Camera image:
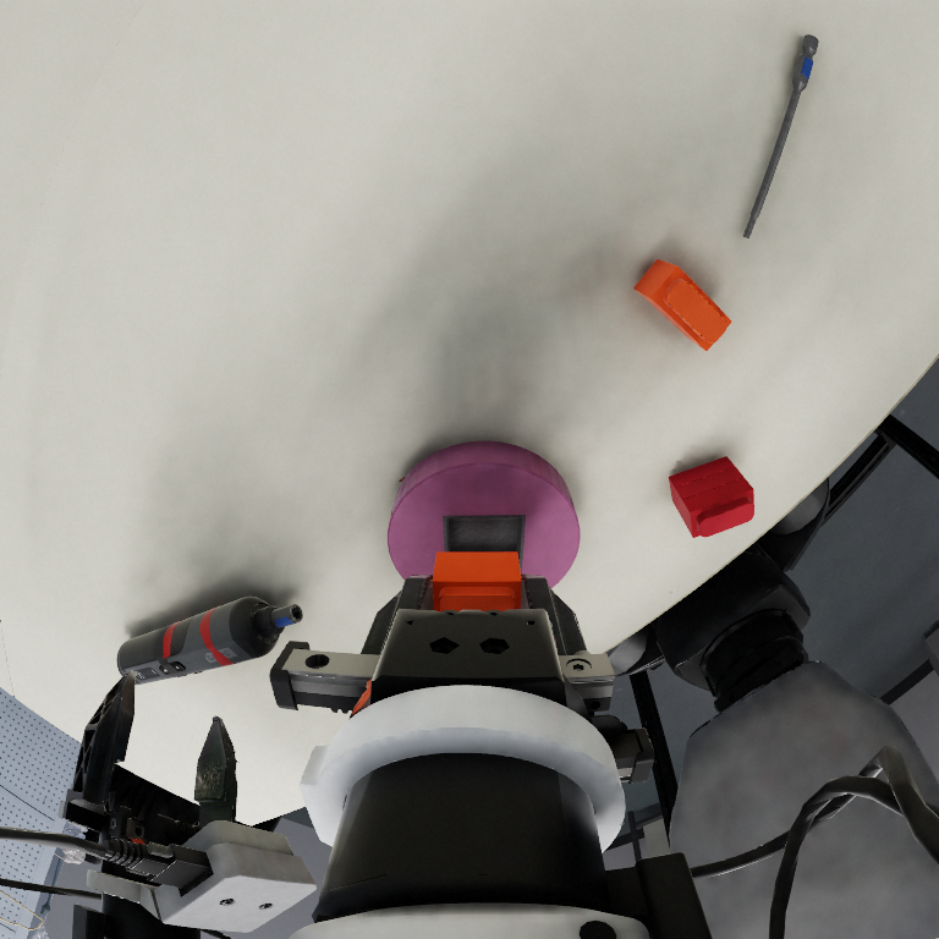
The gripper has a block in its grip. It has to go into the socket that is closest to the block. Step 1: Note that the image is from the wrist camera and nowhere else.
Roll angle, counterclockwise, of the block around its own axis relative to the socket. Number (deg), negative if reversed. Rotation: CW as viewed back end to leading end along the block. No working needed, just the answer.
0
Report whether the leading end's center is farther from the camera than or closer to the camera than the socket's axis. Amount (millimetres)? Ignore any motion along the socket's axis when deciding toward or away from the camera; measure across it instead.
Closer, 0.5 mm
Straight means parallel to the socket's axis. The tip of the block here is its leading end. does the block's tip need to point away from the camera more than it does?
no
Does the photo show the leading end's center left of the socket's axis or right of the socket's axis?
Left
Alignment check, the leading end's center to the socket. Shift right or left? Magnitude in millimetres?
Right, 3.3 mm
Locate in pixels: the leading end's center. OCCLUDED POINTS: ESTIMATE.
[477, 585]
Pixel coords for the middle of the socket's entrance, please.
[484, 547]
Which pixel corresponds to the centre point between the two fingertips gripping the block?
[477, 579]
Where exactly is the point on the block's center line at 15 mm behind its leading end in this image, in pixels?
[477, 607]
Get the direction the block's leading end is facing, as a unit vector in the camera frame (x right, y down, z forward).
[0.01, -0.36, 0.93]
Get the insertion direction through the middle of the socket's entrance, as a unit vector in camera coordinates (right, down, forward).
[0.00, -0.52, 0.86]
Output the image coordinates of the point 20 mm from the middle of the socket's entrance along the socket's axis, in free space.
[485, 578]
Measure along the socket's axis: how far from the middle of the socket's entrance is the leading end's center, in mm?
24.1 mm
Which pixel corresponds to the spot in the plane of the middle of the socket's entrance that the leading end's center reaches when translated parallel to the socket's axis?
[476, 546]
